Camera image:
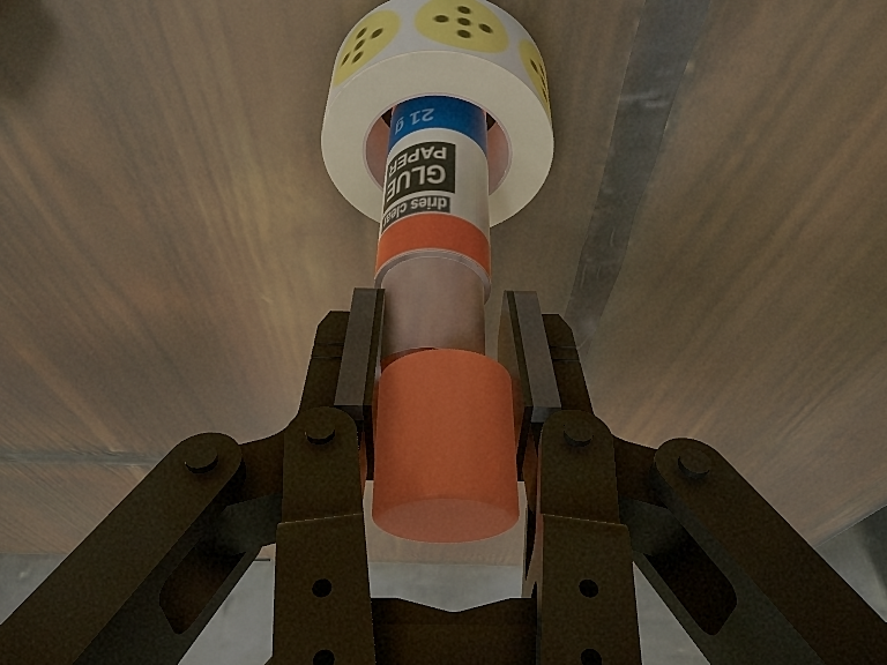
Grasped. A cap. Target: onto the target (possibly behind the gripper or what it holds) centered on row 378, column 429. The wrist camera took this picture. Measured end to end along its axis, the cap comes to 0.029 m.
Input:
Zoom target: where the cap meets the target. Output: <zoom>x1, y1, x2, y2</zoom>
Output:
<zoom>290, 250, 560, 520</zoom>
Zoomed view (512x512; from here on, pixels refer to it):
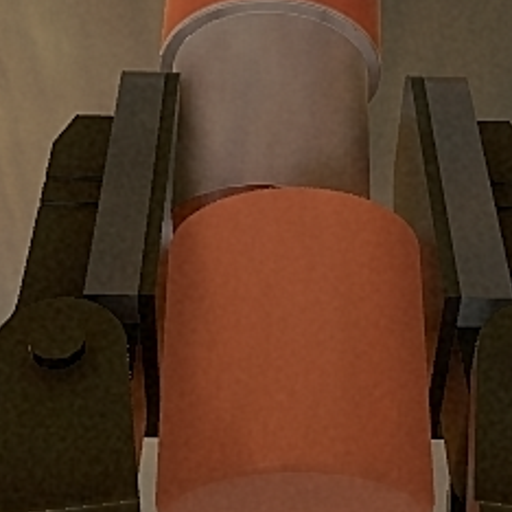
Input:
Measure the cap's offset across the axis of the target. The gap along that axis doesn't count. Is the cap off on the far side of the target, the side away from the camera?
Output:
No
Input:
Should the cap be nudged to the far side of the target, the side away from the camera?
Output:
Yes
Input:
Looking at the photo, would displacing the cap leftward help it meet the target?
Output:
Yes
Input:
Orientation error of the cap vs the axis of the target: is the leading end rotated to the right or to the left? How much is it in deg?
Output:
1° left
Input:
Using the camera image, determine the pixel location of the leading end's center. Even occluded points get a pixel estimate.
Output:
[294, 255]
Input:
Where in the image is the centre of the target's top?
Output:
[264, 244]
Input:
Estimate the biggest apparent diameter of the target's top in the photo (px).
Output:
216
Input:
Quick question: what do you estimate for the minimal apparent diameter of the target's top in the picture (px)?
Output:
111
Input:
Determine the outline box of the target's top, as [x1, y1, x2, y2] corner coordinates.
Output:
[156, 184, 371, 295]
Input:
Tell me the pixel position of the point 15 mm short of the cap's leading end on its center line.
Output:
[294, 384]
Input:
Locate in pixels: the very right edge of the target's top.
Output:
[372, 247]
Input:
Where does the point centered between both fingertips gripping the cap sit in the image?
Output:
[292, 168]
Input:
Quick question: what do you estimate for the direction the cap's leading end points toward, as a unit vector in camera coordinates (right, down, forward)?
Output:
[0.00, -0.82, 0.57]
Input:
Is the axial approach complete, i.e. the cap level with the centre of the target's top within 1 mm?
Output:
No
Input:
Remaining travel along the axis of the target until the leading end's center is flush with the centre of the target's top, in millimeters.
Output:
3 mm
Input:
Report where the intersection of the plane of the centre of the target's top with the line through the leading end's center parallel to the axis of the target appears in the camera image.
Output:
[294, 231]
